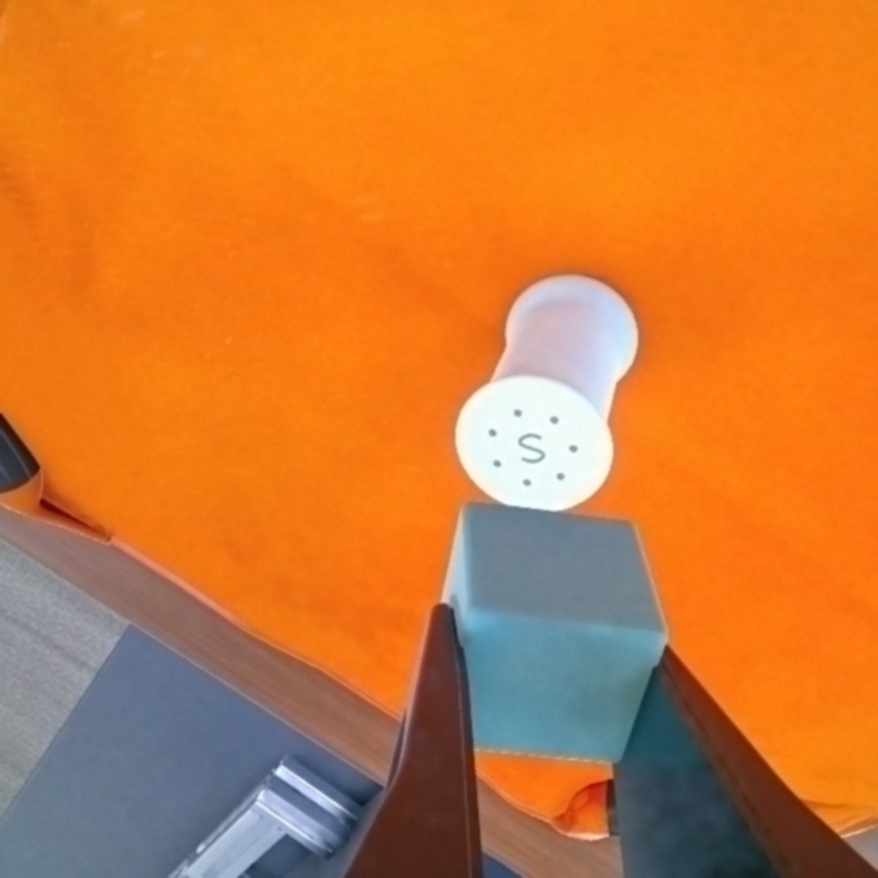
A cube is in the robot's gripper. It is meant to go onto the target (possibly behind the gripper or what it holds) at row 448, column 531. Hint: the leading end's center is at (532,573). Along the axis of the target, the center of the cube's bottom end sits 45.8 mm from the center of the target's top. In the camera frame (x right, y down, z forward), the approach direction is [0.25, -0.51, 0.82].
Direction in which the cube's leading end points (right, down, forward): [-0.02, -0.53, 0.85]
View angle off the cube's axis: 39.9 degrees
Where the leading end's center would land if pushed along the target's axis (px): (578,412)
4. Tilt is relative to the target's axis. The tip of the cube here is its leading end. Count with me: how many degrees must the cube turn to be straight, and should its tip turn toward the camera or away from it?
3.2 degrees, toward the camera.
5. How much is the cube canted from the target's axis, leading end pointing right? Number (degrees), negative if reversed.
-15.3
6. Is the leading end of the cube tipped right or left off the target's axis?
Left
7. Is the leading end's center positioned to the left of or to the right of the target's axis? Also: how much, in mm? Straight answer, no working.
Right, 6.0 mm
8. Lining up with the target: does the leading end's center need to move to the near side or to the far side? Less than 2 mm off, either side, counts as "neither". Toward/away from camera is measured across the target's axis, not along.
Far side
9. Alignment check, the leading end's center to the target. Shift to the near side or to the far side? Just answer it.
Far side
